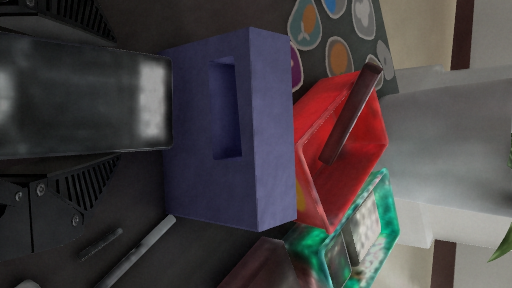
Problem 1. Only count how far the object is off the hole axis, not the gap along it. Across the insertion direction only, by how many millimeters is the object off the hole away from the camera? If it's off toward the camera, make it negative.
+33 mm
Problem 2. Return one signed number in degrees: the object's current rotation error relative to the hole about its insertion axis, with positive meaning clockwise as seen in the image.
5
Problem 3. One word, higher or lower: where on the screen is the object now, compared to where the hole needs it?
higher
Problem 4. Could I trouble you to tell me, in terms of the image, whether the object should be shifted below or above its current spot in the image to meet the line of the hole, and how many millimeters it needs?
Below, 3 mm
